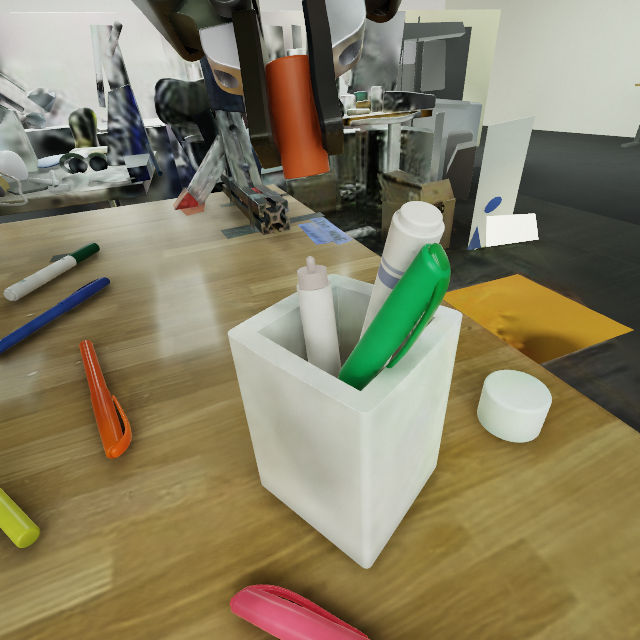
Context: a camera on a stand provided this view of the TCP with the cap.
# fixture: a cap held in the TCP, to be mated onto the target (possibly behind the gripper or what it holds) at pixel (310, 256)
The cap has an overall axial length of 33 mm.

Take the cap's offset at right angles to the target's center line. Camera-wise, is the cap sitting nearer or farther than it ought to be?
nearer

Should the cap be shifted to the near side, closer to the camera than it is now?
No

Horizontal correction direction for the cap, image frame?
left

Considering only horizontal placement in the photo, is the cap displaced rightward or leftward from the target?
It's displaced rightward.

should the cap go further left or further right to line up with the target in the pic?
further left

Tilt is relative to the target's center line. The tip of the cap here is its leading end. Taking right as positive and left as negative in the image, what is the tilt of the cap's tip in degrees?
5°

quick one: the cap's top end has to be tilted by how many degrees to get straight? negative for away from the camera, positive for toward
+7°
